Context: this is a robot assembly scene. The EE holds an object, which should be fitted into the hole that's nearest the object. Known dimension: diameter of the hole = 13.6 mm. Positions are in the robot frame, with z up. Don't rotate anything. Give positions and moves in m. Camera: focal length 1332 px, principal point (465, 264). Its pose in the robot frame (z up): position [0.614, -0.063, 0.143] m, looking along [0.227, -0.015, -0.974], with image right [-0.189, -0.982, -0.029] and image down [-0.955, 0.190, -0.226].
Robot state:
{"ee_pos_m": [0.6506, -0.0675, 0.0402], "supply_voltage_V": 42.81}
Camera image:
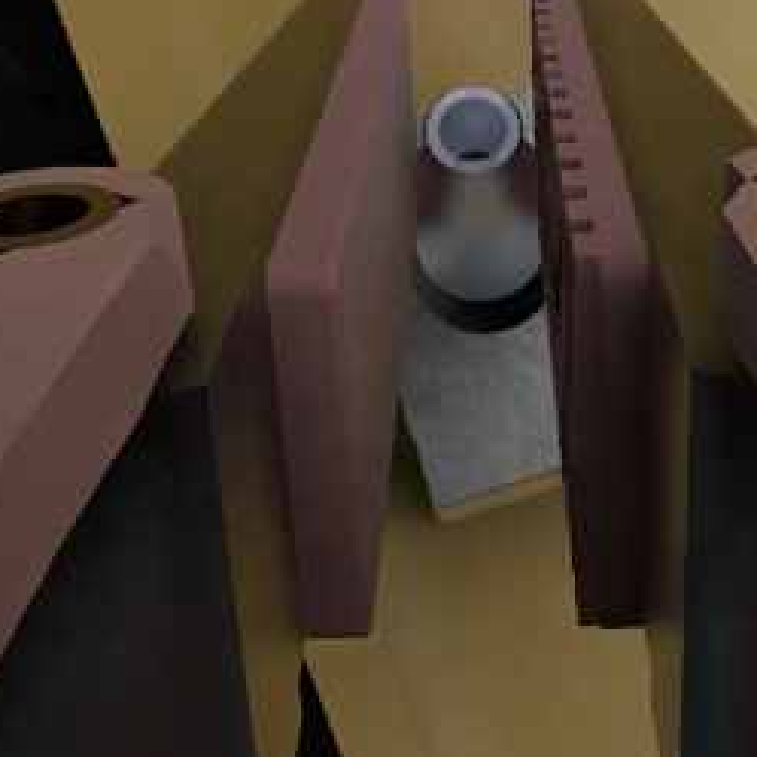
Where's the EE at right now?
[0.6506, -0.0675, 0.0402]
